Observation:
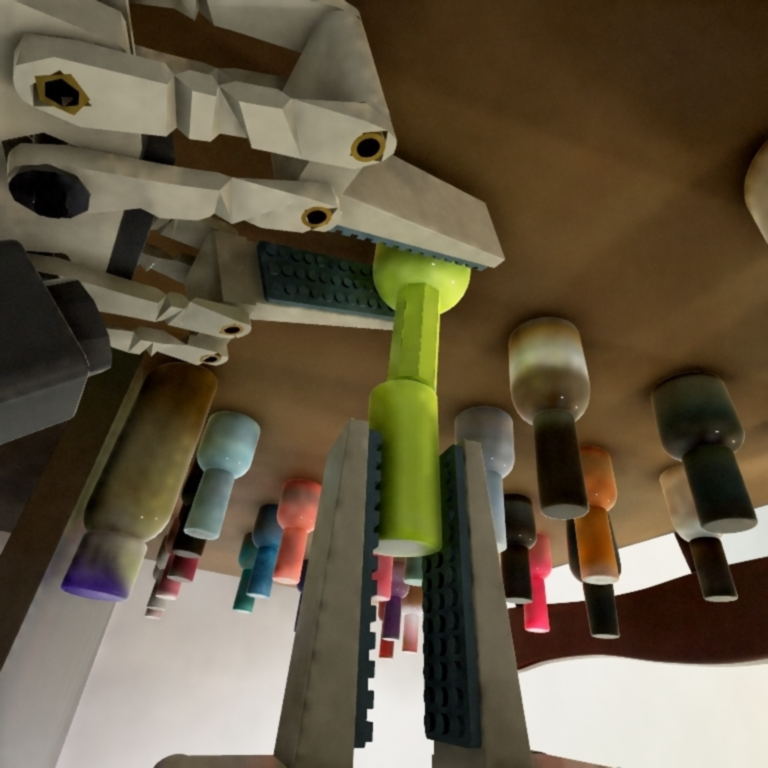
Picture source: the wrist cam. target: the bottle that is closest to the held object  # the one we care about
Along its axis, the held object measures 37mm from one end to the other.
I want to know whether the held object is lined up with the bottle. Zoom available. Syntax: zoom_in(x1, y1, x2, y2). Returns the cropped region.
zoom_in(290, 270, 550, 530)
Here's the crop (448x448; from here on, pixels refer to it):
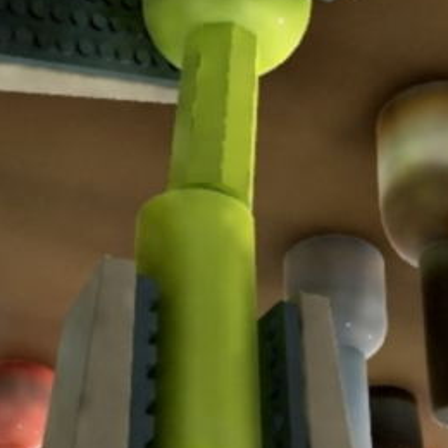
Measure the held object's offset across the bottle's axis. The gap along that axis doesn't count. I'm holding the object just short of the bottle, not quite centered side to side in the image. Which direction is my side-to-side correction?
Rightward.
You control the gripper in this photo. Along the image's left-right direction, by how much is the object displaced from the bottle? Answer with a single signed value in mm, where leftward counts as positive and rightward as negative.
+2 mm
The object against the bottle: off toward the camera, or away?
toward the camera
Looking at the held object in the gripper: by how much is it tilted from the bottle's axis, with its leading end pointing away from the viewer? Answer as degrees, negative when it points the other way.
-3
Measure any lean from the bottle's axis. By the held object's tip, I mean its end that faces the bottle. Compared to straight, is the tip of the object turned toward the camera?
Yes
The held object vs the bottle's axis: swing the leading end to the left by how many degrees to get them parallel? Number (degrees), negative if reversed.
-3
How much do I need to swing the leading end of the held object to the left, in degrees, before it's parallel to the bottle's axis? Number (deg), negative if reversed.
-3
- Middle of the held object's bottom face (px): (195, 217)
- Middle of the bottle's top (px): (209, 207)
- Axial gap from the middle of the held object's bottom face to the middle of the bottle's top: 3 mm
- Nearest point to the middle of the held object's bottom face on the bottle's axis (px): (207, 224)
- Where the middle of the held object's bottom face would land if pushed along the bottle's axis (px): (196, 199)
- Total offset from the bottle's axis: 2 mm
